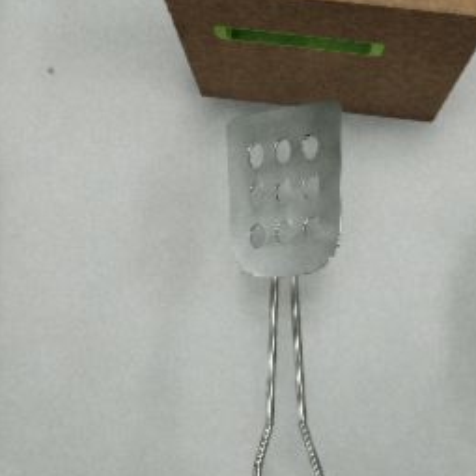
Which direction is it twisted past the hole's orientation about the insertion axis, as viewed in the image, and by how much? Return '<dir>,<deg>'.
counterclockwise,20.5
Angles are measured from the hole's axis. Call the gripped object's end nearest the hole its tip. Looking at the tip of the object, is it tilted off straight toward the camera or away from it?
Away
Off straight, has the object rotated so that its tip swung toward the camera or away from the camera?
Away from the camera
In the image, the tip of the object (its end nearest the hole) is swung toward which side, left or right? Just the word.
left
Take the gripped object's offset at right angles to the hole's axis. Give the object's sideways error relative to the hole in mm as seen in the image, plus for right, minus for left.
-2 mm
